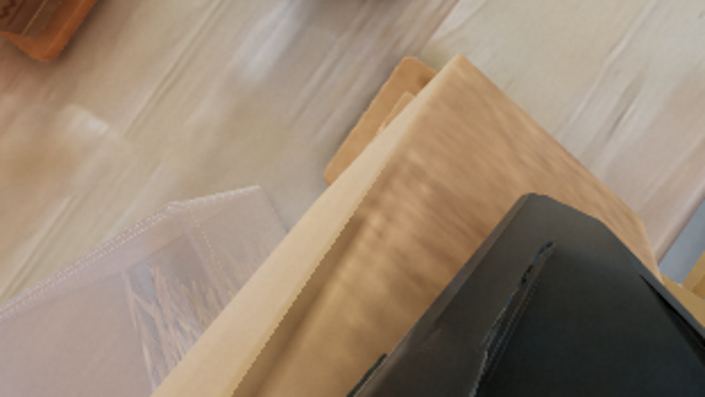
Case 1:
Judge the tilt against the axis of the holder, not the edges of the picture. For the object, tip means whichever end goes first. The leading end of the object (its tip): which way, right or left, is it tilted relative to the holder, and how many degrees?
Right, 10°

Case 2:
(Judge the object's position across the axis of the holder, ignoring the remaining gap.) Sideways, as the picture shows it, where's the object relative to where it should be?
Too far right

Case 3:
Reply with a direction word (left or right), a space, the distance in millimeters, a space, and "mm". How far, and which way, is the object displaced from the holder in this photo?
right 10.4 mm

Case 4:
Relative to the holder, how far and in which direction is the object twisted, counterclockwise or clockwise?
It's twisted 9° clockwise.

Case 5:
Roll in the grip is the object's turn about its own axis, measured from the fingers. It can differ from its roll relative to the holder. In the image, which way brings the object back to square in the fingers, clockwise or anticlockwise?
anticlockwise

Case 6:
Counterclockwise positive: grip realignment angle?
+7°

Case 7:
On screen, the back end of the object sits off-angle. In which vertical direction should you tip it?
Up

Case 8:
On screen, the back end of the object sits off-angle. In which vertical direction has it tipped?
Down

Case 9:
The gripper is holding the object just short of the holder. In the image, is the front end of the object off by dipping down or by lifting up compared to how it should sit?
up

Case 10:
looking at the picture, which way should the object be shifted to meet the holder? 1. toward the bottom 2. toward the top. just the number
2

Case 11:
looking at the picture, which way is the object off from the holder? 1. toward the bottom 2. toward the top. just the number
1

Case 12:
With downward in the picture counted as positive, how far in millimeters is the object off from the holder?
+3.1 mm
